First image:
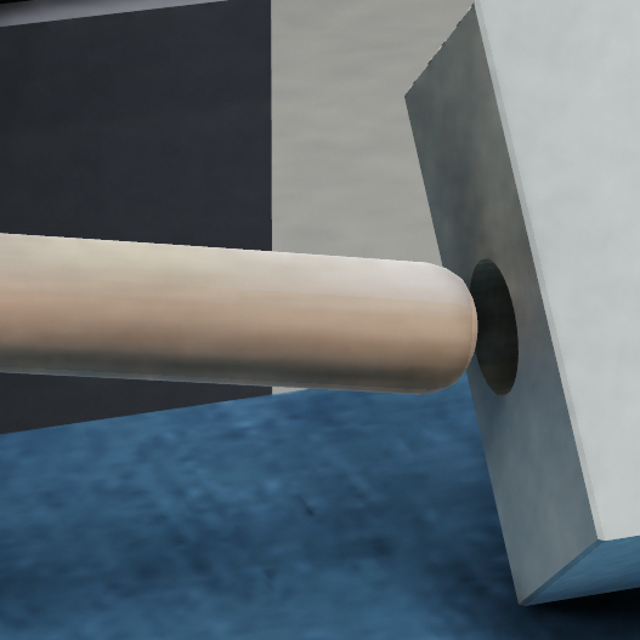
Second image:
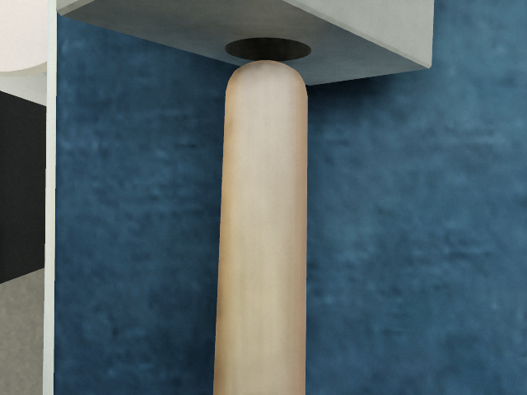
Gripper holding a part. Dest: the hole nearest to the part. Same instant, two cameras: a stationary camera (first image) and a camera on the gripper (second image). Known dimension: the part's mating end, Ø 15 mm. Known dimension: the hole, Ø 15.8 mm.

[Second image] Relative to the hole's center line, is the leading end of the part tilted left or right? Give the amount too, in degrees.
Right, 1 deg
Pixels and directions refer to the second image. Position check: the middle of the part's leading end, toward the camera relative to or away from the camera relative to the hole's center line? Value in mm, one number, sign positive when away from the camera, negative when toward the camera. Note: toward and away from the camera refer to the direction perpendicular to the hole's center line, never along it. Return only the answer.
0.0
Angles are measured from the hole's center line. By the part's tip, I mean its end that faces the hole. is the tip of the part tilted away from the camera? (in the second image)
yes
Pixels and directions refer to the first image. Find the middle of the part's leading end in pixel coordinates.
(463, 331)
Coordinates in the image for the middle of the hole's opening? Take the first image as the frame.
(493, 327)
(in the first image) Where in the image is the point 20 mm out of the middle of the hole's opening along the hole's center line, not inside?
(323, 351)
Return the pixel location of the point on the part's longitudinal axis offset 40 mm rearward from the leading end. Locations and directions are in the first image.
(122, 311)
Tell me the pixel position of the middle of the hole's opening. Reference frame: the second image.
(267, 50)
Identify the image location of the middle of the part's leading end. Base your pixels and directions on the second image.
(267, 70)
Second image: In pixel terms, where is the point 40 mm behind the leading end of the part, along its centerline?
(257, 293)
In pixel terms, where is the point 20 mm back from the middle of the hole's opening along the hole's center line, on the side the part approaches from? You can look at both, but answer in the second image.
(264, 160)
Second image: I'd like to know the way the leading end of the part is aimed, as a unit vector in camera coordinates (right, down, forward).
[0.04, -0.99, 0.17]
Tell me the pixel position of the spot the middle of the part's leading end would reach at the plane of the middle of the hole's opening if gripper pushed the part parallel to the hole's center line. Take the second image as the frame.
(267, 50)
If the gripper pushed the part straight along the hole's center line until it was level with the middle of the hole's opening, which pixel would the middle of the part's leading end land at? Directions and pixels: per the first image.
(493, 326)
